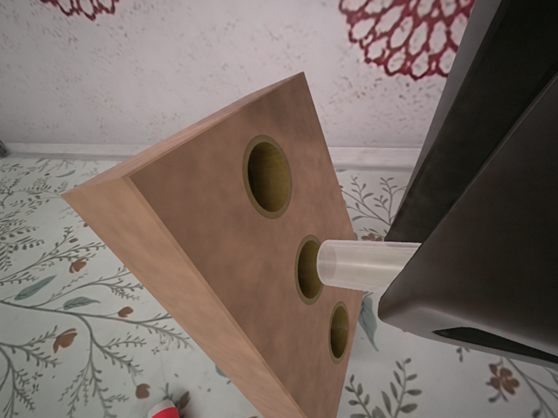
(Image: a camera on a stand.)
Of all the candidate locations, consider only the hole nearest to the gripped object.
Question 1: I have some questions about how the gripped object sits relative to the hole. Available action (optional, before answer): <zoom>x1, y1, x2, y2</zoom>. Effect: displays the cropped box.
<zoom>250, 190, 440, 380</zoom>
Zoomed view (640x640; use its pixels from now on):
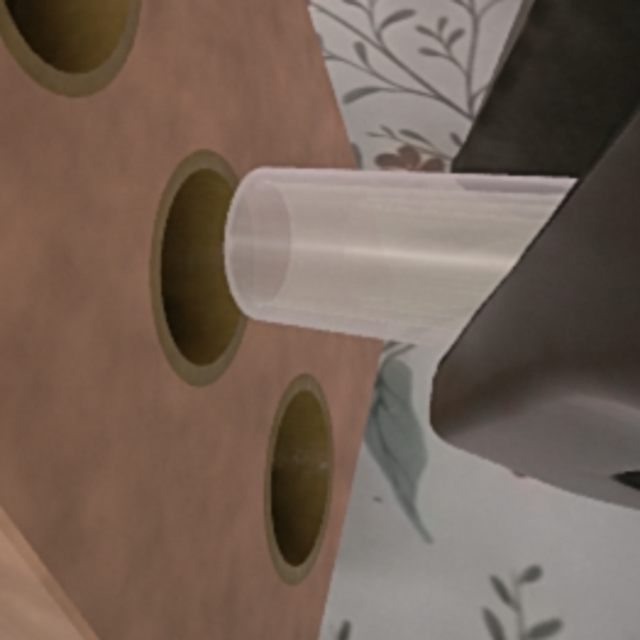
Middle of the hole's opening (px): (207, 264)
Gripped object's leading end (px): (262, 242)
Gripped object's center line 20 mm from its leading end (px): (468, 260)
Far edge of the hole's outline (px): (247, 265)
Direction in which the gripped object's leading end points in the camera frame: [-0.77, 0.05, 0.63]
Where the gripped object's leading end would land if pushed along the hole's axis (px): (242, 241)
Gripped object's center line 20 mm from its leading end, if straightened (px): (473, 251)
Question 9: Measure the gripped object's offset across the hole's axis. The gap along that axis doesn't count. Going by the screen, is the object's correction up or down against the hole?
The correction is down on the screen.
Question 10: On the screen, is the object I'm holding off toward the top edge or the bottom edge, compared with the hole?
top
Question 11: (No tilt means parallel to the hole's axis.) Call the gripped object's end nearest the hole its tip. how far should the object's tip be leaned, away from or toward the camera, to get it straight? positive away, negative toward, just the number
-5.5°
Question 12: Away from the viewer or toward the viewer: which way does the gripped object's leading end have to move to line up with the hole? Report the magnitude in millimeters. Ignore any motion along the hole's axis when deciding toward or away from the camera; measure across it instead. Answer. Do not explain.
Toward, 7.8 mm
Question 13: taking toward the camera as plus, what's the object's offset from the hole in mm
-7.8 mm
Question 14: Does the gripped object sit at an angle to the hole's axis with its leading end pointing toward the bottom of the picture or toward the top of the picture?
Up
